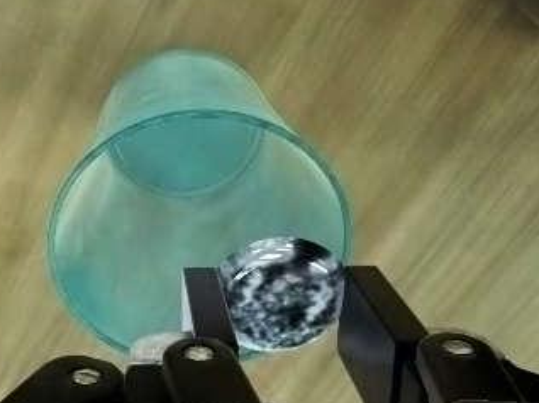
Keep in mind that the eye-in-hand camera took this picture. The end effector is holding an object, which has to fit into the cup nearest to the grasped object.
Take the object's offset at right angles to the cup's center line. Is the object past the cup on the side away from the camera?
No
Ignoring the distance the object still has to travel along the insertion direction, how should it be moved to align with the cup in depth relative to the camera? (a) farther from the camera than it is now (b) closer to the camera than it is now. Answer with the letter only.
a
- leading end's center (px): (277, 296)
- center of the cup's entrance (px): (199, 252)
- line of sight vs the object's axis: 39.4°
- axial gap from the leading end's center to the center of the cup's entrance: 30 mm
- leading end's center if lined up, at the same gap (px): (208, 325)
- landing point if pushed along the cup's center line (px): (259, 225)
